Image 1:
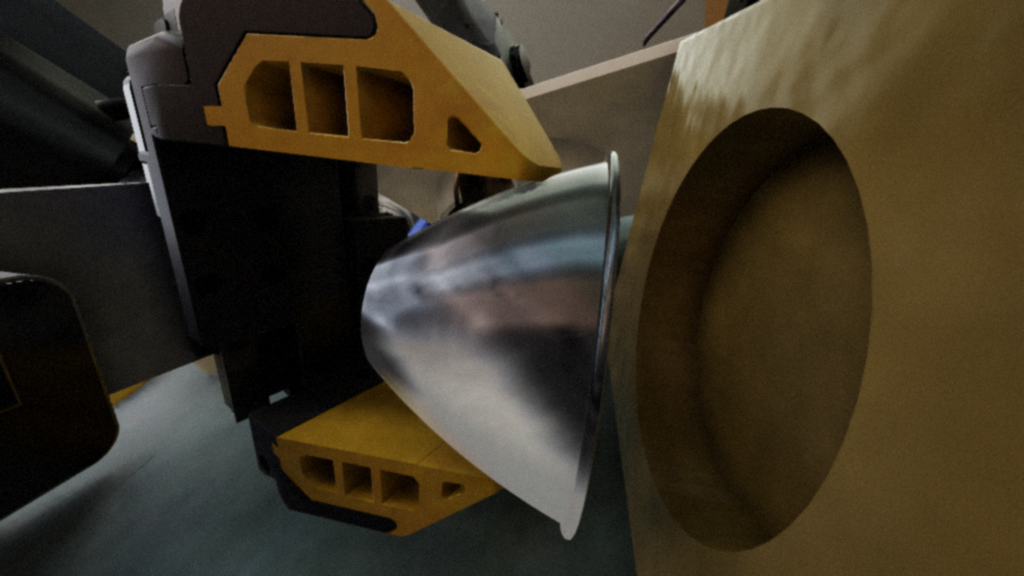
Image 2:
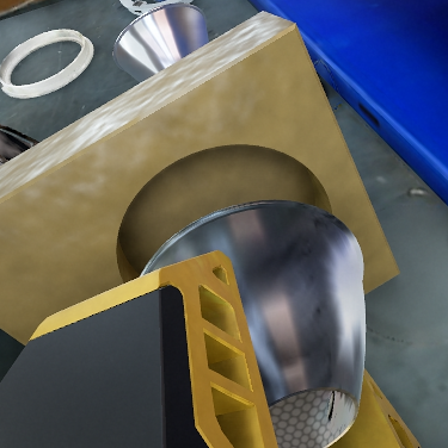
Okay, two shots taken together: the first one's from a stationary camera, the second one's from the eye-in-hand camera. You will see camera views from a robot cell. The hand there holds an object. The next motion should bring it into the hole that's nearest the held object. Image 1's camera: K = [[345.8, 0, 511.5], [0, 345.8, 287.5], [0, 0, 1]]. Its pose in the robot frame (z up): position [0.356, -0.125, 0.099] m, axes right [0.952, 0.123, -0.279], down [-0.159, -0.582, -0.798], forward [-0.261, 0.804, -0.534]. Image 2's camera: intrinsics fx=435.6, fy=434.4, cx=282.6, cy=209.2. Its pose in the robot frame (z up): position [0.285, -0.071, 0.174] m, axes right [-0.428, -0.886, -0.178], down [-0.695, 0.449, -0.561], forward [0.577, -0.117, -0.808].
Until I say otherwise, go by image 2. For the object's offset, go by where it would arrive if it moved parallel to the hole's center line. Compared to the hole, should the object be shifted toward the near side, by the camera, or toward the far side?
Toward the near side, 8.4 mm.
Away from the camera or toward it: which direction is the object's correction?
Toward the camera.
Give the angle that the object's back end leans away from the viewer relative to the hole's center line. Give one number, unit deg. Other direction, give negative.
3
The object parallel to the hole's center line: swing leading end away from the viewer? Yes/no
Yes
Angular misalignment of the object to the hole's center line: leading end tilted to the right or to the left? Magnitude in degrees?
Right, 2 degrees
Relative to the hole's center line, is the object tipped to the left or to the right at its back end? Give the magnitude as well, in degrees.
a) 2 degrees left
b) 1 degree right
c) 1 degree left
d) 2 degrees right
a
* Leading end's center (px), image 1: [587, 333]
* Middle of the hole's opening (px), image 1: [692, 318]
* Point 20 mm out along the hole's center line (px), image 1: [593, 304]
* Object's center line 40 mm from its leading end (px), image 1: [419, 309]
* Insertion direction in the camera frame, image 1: [0.98, 0.15, -0.09]
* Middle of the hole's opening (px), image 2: [232, 247]
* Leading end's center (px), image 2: [255, 298]
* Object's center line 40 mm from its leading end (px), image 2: [292, 409]
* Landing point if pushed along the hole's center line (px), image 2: [241, 263]
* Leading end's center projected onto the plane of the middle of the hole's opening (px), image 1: [678, 348]
